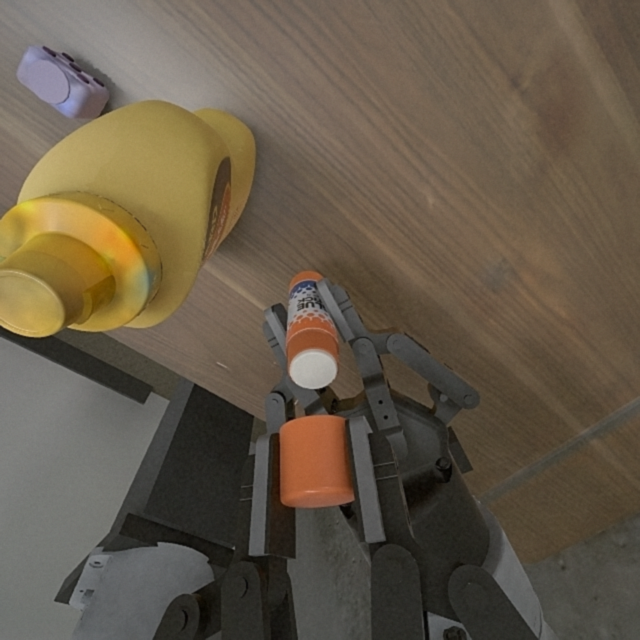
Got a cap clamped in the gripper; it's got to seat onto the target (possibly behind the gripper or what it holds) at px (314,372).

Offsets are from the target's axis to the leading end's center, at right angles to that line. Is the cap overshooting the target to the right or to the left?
left

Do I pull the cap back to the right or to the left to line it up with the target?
right

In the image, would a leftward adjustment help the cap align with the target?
No

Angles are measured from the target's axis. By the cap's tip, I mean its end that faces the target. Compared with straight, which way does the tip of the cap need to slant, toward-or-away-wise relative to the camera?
Away from the camera

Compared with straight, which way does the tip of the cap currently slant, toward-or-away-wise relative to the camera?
Toward the camera
